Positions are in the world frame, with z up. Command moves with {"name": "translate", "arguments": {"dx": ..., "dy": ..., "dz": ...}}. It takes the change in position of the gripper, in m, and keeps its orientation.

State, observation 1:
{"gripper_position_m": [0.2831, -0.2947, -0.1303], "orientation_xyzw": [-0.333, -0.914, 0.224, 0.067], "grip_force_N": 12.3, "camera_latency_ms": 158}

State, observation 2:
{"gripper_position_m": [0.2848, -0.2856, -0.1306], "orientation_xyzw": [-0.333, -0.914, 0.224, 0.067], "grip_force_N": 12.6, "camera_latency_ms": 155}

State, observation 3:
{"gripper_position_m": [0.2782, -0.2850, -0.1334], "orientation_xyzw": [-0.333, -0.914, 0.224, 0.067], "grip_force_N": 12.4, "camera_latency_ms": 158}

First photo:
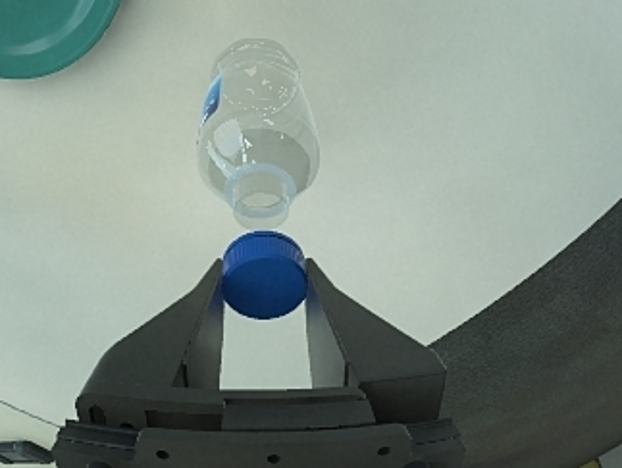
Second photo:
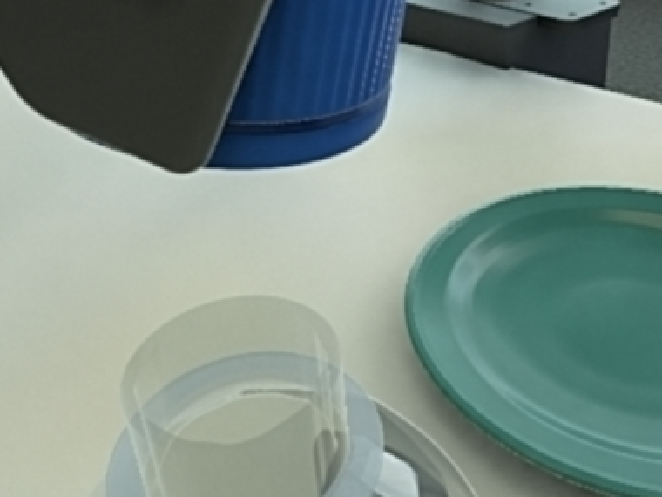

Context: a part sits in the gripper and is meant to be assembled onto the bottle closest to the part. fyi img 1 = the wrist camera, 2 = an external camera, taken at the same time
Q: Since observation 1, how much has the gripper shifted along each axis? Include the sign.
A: [-0.0049, 0.0097, -0.0031]

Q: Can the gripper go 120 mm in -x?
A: {"name": "translate", "arguments": {"dx": -0.1200, "dy": 0.0000, "dz": 0.0000}}

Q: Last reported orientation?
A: [-0.333, -0.914, 0.224, 0.067]
